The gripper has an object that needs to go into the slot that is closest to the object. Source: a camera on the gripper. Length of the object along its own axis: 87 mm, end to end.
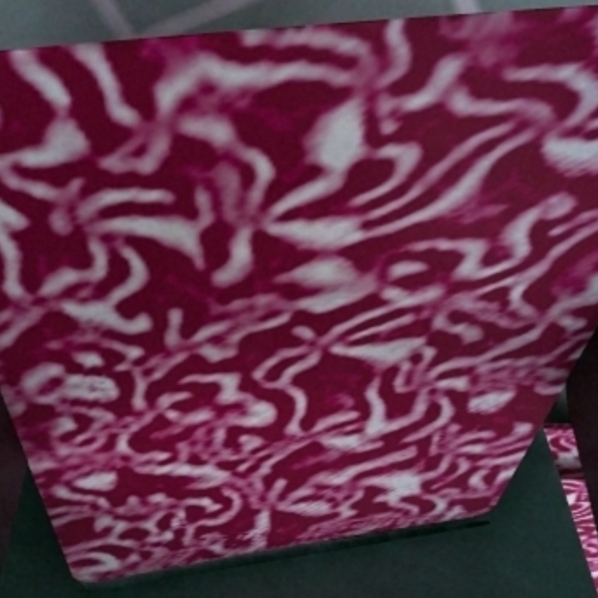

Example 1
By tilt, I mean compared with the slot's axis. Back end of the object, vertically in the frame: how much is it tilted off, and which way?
10°, up

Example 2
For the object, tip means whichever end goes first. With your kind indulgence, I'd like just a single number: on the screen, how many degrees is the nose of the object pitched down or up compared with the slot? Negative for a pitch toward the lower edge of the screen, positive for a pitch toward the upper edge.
-10°

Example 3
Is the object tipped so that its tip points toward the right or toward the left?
Its tip points toward the right.

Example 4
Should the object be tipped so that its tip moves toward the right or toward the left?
Its tip should move toward the left.

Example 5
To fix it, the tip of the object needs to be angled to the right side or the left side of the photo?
It needs to be angled to the left side.
